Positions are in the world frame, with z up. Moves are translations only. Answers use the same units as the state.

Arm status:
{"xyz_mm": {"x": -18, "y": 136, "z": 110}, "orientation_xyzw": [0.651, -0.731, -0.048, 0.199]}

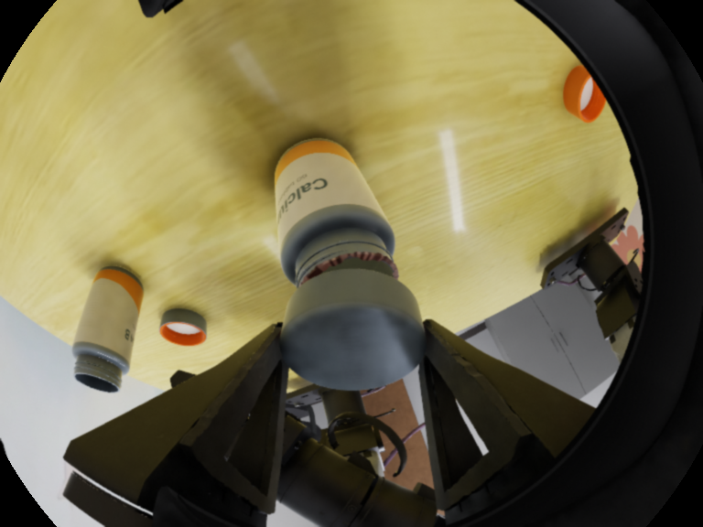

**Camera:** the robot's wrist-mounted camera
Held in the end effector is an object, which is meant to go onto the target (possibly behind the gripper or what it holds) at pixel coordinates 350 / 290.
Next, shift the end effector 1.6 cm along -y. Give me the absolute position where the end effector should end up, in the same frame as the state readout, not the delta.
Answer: {"x": -18, "y": 120, "z": 110}
